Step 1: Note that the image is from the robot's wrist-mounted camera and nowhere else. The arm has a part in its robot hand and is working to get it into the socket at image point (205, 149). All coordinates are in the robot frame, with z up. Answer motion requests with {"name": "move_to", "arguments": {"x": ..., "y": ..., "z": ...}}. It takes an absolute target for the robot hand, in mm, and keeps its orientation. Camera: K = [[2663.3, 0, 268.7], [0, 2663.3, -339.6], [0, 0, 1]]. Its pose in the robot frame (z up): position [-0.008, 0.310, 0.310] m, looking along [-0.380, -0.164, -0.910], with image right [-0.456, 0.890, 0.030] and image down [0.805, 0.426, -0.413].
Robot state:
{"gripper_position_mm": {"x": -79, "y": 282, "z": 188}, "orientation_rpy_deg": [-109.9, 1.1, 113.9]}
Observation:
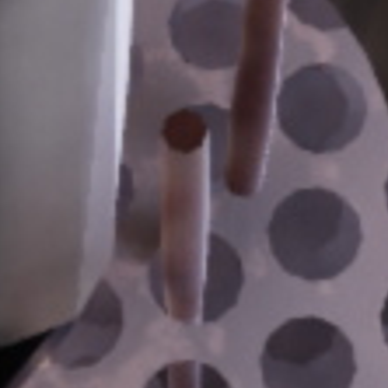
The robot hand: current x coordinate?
-79
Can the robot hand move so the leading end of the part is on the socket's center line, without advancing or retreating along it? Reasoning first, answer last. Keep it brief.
Now at {"x": -79, "y": 282, "z": 188}
Move by {"x": -1, "y": -4, "z": 0}
x: -79 - 1 = -80
y: 282 - 4 = 278
z: 188 + 0 = 188
=> {"name": "move_to", "arguments": {"x": -80, "y": 278, "z": 188}}
